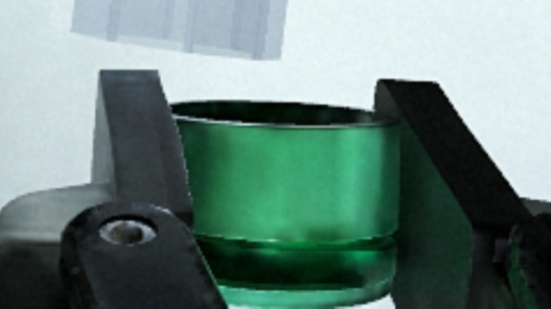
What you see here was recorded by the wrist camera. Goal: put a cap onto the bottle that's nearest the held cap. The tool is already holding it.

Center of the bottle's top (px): (175, 46)
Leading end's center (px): (271, 111)
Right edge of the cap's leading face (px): (402, 116)
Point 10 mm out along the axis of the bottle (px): (164, 129)
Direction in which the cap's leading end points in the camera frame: [0.03, -1.00, 0.06]
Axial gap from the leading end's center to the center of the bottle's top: 6 mm
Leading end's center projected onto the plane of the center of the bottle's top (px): (277, 59)

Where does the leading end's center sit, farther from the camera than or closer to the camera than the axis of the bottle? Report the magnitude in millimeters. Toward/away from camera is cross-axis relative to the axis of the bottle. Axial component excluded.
Unclear from this view: somewhere between 3 mm closer and 17 mm farther. I'd look again from closer, or from another side.

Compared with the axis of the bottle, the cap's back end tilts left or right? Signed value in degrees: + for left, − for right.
-6

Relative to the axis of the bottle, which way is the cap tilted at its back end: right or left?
Right

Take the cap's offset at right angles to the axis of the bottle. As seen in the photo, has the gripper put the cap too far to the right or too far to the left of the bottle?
It has put it too far to the right.

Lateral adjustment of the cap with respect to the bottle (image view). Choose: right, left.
Left
